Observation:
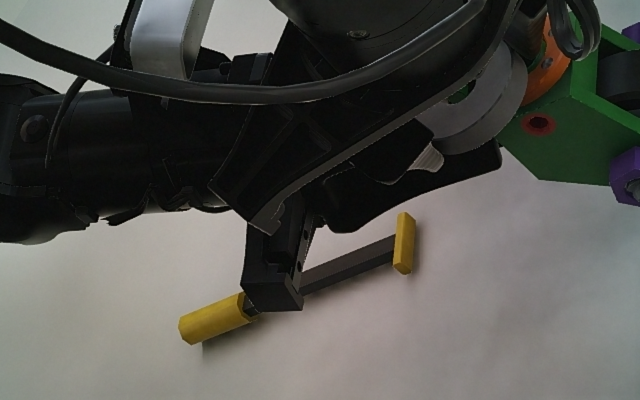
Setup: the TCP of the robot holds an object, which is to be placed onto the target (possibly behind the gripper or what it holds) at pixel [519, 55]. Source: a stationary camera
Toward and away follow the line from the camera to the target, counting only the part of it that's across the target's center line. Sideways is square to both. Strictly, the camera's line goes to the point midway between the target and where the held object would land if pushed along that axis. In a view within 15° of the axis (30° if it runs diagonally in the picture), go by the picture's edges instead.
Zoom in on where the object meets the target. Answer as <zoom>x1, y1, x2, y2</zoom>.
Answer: <zoom>310, 0, 640, 330</zoom>
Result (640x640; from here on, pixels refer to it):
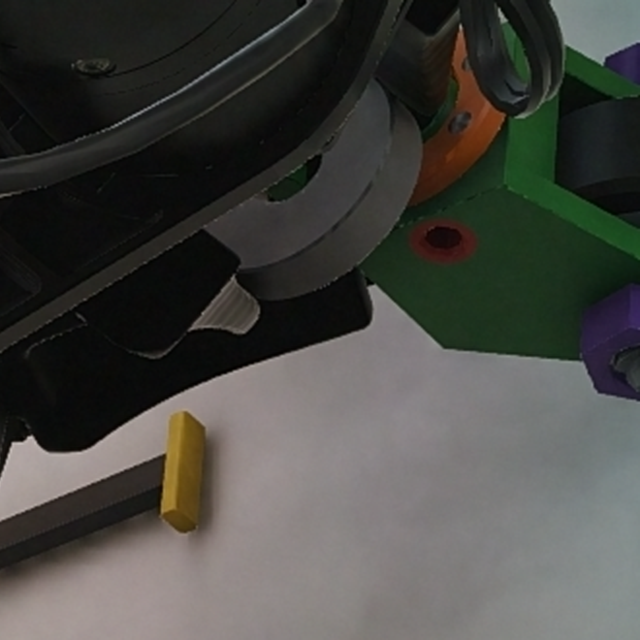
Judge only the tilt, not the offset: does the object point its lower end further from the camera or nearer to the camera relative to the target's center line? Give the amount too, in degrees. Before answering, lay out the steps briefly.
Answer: If it were straight, the object would be seen about 56° from end-on
It's seen about 53° from end-on
Its top leans 56 - 53 = 3° nearer to the camera, so its lower end points further from the camera
=> further, 3°
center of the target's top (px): (406, 107)
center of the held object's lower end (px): (319, 197)
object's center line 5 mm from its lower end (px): (304, 183)
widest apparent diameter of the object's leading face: 248 px
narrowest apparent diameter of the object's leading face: 148 px
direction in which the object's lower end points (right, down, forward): [0.64, 0.52, 0.57]
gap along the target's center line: 4.4 mm
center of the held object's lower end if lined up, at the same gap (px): (392, 93)
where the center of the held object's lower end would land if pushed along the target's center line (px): (332, 211)
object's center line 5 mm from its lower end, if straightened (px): (303, 182)
